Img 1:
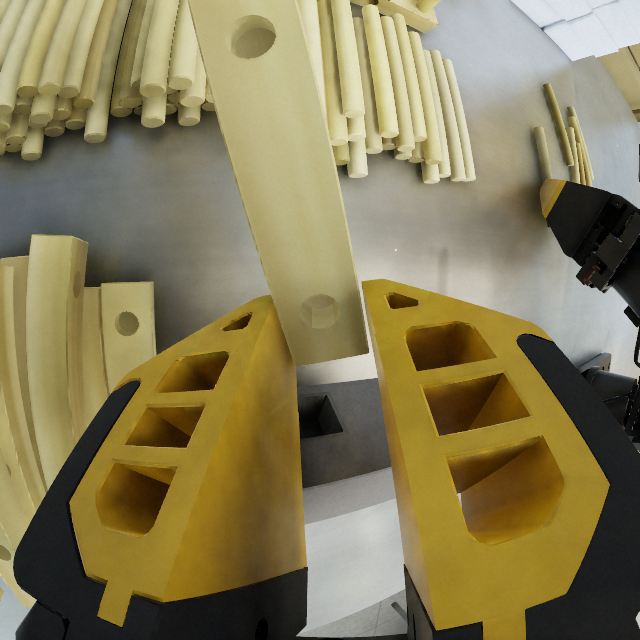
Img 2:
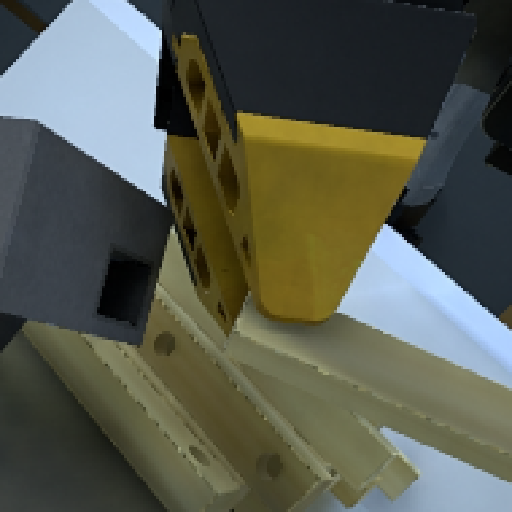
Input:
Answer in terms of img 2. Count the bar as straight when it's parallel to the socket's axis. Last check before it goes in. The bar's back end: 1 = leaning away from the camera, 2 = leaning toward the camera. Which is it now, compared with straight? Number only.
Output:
1

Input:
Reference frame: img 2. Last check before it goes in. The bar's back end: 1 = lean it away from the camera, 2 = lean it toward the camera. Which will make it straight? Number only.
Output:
2

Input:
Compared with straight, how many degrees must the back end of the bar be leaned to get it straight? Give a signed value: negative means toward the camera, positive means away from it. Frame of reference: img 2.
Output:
-23°

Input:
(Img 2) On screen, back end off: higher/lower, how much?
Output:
Lower, 12°

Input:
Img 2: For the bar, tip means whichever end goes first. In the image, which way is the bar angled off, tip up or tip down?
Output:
Tip up
